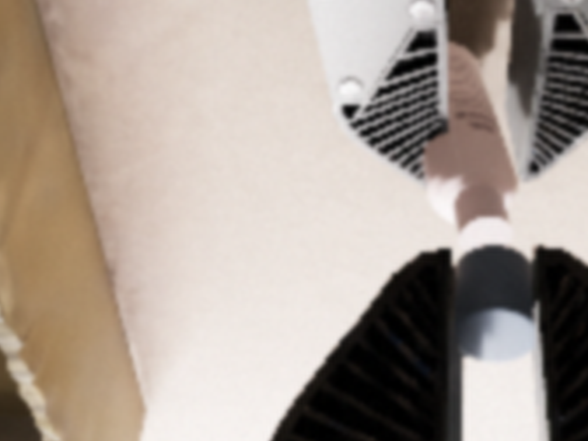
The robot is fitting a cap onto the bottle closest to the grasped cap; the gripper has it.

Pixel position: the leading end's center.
[493, 272]
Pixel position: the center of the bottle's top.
[486, 237]
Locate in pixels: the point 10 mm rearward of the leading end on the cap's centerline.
[494, 314]
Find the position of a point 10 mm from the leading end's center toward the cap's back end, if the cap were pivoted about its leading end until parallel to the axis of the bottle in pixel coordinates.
[504, 313]
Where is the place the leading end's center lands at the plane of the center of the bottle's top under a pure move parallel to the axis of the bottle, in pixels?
[477, 210]
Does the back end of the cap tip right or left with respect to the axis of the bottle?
Left
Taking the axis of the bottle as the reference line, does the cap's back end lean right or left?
Left
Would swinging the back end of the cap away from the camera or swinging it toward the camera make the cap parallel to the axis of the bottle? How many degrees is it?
2° away
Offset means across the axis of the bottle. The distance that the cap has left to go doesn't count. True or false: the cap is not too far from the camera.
True
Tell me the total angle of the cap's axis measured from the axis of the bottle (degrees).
10
